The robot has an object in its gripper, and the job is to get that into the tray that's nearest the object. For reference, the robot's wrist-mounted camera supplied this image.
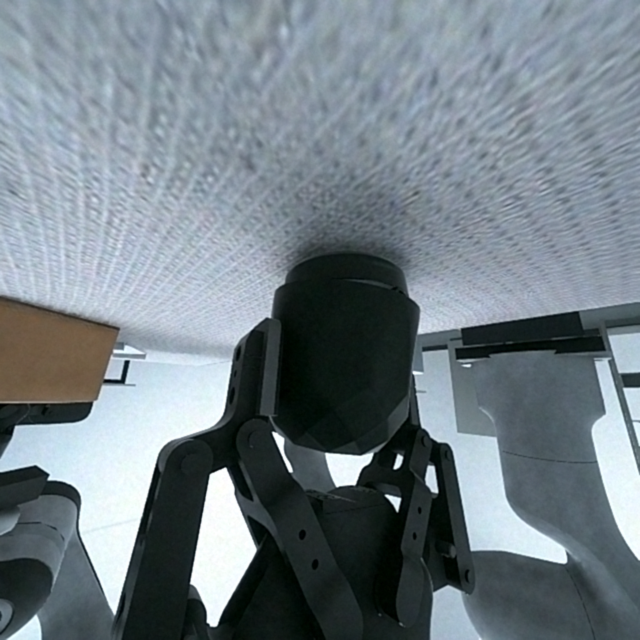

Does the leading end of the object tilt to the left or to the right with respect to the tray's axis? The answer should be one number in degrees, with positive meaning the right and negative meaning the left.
7.4
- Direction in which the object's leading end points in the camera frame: [0.15, -0.96, 0.23]
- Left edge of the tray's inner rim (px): (284, 305)
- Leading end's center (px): (344, 307)
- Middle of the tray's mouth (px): (344, 304)
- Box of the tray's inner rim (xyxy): [284, 279, 407, 320]
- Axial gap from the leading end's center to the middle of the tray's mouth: 12 mm
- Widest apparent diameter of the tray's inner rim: 123 px
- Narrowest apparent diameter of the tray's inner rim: 41 px
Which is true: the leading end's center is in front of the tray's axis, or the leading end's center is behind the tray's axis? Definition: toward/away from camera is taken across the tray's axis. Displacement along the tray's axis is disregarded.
In front
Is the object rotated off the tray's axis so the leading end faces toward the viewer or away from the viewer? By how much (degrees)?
1.8° toward
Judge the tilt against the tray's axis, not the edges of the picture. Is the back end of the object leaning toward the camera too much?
No
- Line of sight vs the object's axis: 73.4°
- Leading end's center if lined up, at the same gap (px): (344, 322)
